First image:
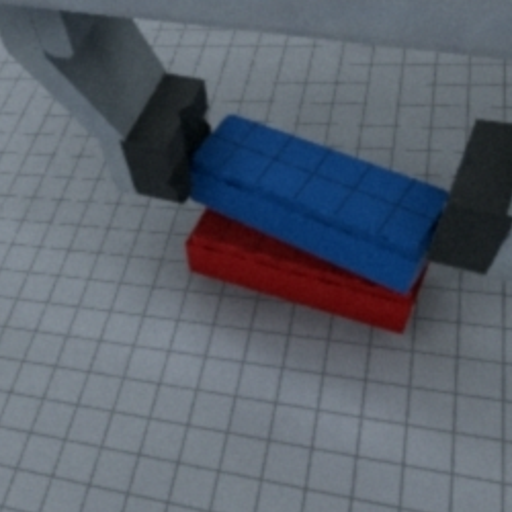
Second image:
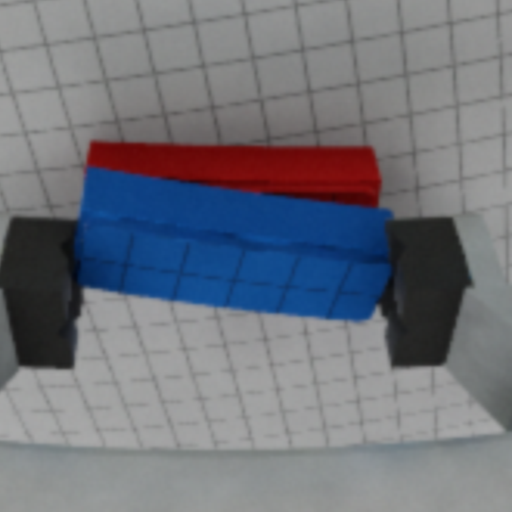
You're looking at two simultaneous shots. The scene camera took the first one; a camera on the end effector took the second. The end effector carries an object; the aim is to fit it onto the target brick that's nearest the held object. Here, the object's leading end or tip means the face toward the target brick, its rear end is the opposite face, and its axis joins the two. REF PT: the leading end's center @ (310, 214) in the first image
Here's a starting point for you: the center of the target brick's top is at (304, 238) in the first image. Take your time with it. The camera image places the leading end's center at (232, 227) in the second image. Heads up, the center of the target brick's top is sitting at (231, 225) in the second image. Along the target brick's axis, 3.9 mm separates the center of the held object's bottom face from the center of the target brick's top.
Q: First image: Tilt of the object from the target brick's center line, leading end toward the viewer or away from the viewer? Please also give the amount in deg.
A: away, 4°

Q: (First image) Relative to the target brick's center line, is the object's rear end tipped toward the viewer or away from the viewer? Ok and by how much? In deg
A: toward, 4°

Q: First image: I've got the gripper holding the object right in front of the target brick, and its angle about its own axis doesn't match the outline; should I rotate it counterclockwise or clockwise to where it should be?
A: Rotate it 10° counterclockwise.

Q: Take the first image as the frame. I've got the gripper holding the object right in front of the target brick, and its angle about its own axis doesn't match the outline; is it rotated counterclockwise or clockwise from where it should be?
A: It's rotated 10° clockwise from where it should be.

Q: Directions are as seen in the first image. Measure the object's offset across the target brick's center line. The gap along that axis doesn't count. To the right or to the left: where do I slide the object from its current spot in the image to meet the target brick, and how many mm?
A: To the left, 0.7 mm

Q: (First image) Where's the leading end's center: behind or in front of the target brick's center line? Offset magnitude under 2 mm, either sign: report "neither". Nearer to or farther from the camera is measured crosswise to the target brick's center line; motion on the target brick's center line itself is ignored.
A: behind

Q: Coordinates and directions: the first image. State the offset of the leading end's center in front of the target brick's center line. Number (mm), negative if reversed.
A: -2.8

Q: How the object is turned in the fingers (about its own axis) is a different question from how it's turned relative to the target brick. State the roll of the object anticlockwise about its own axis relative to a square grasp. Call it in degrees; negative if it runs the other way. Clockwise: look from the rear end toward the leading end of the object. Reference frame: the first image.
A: -12
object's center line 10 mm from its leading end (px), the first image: (312, 179)
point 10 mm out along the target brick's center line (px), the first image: (307, 202)
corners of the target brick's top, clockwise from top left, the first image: (215, 189), (432, 241), (411, 297), (187, 235)
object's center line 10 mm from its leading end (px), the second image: (234, 272)
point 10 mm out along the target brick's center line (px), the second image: (233, 266)
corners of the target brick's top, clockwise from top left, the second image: (87, 186), (377, 191), (367, 256), (90, 252)
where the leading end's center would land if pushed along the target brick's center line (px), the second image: (231, 211)
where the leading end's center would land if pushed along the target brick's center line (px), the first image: (308, 228)
